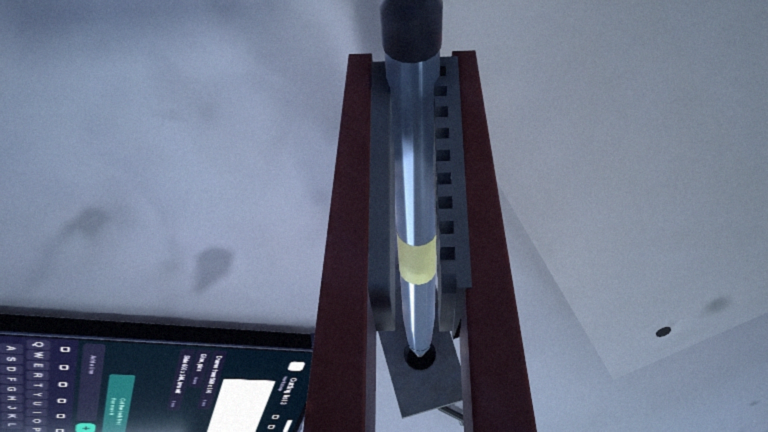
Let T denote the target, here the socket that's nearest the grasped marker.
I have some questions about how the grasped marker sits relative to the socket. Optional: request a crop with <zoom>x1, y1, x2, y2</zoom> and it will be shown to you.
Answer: <zoom>370, 320, 470, 420</zoom>
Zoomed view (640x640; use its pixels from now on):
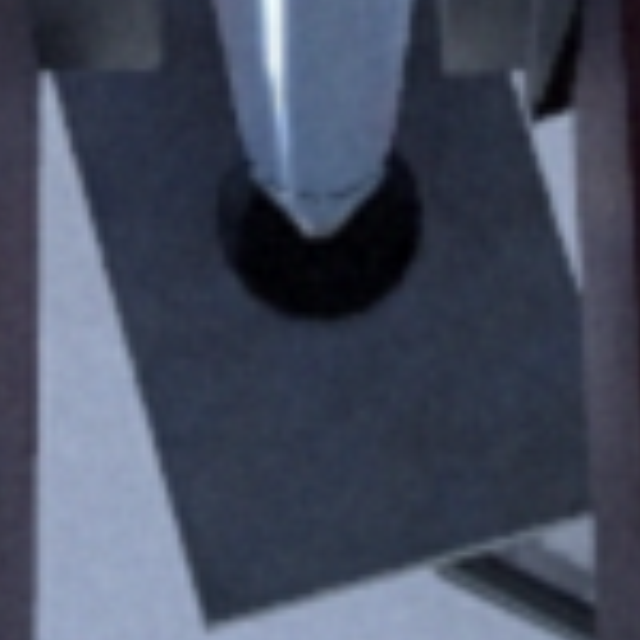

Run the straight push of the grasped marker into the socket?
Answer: No. Swing the grasped marker's back end 20 deg toward the bottom of the picture, pivoting on its leading end. Then slide it straight in.
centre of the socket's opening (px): (318, 215)
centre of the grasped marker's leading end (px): (319, 214)
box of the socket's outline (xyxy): [215, 110, 422, 321]
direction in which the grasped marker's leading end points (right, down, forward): [0.05, 0.56, 0.82]
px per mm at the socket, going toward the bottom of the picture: 21.4

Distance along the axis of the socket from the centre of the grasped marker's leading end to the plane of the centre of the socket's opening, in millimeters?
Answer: Unclear from nearly end-on: about 0 to 10 mm. A side view would help.
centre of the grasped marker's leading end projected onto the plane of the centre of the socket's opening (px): (320, 217)
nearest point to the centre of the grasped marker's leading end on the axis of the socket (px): (318, 212)
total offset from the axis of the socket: 0.1 mm
